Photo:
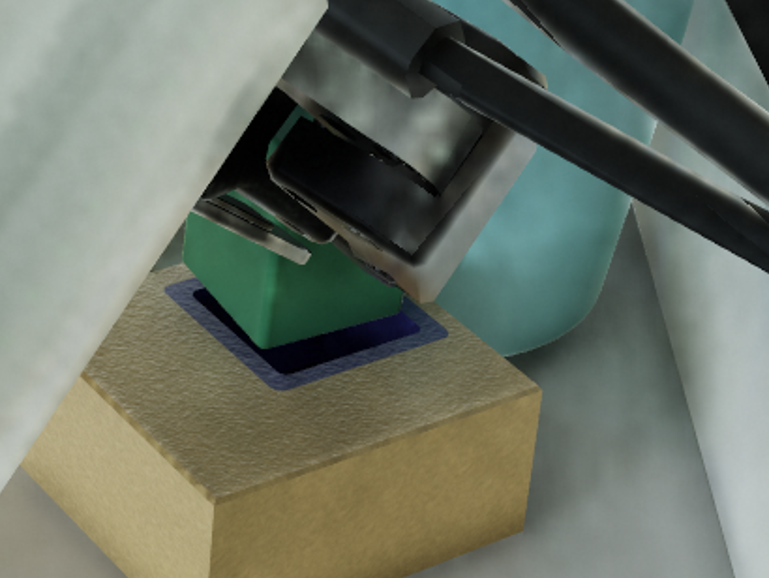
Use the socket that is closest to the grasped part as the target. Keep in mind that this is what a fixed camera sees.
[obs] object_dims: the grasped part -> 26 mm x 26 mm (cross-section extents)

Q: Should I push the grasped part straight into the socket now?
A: Not yet. Swing the grasped part's top 3 degrees left and 3 degrees away from the camera, pivoting on its leading end. Roll it 3 degrees counterclockwise, as seen from its top. Shift the grasped part 0.0027 m right and 0.0015 m toward the camera. Then guide it straight in.
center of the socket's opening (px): [306, 311]
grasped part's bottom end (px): [290, 288]
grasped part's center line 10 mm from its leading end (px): [298, 236]
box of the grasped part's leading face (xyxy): [178, 227, 403, 354]
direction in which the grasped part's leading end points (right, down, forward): [-0.16, 0.83, 0.54]
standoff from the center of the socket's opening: 0.0031 m
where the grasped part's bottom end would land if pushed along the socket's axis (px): [289, 304]
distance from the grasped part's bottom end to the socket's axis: 0.0031 m
